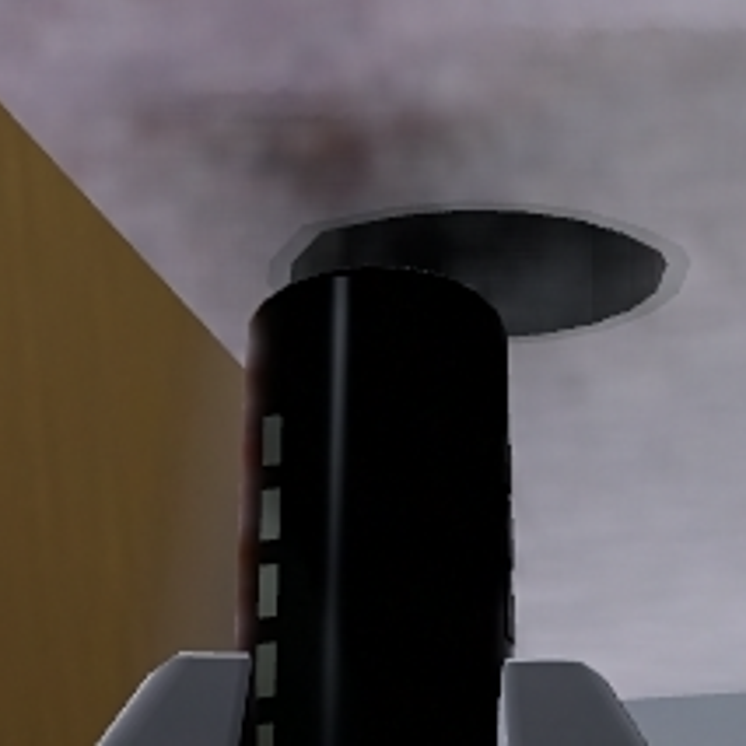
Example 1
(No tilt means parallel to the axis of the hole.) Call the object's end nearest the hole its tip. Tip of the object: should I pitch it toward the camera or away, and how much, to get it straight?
Toward, 10°

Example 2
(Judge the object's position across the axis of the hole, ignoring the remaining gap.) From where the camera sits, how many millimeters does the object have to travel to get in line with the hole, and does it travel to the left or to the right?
4 mm, to the right

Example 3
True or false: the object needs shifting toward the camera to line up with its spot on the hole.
False
